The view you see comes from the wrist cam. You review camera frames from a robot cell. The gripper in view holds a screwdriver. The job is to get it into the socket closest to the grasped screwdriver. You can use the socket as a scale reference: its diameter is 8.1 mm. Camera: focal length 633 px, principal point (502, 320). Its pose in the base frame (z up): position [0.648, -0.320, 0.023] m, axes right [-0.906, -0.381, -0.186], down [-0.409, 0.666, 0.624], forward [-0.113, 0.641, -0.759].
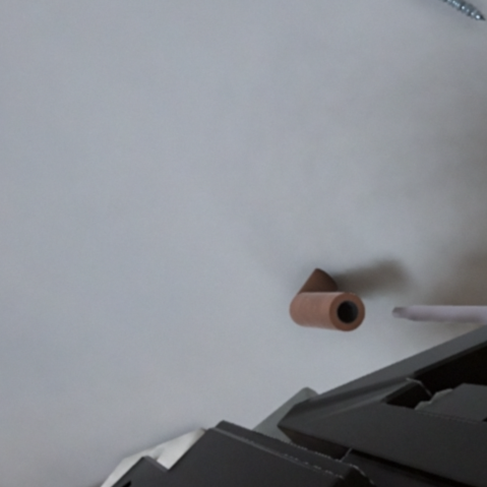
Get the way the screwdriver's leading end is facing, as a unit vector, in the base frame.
[0.49, 0.72, -0.49]
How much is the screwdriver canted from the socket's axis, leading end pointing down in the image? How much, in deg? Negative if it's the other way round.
1
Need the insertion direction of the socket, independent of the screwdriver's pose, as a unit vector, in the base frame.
[0.49, 0.72, -0.50]
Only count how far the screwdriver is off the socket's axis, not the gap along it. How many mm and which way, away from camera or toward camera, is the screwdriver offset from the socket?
4 mm away from the camera.
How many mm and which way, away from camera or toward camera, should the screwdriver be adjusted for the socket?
4 mm toward the camera.
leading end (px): (392, 312)
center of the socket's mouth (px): (347, 312)
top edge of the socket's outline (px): (348, 300)
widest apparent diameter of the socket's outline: 22 px
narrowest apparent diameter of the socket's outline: 21 px
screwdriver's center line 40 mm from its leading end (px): (462, 314)
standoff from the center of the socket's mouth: 27 mm
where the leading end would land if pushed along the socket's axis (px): (357, 310)
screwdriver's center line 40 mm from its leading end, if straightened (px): (461, 316)
